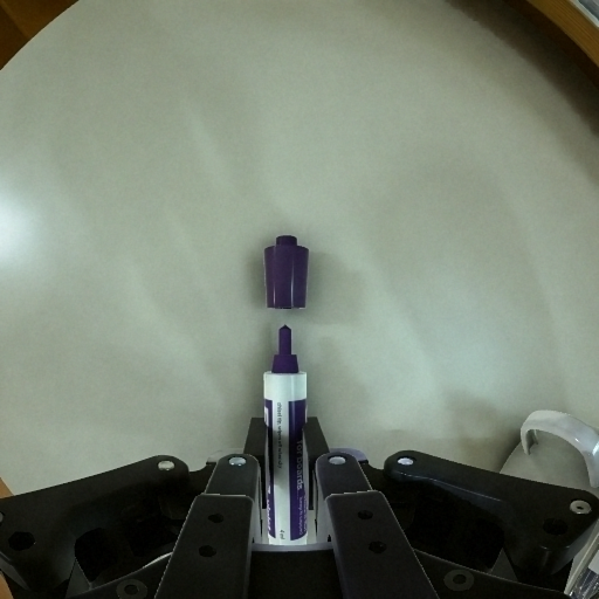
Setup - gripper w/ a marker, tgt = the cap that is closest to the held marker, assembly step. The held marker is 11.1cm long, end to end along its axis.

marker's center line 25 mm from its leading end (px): (285, 387)
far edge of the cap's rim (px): (286, 308)
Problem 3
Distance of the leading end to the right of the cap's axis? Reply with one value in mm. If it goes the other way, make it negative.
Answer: 0
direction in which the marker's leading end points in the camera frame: [0.00, -0.99, 0.15]
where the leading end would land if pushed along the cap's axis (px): (285, 308)
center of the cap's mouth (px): (286, 308)
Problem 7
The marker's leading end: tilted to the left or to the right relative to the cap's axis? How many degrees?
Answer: 0°
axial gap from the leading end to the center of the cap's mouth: 6 mm
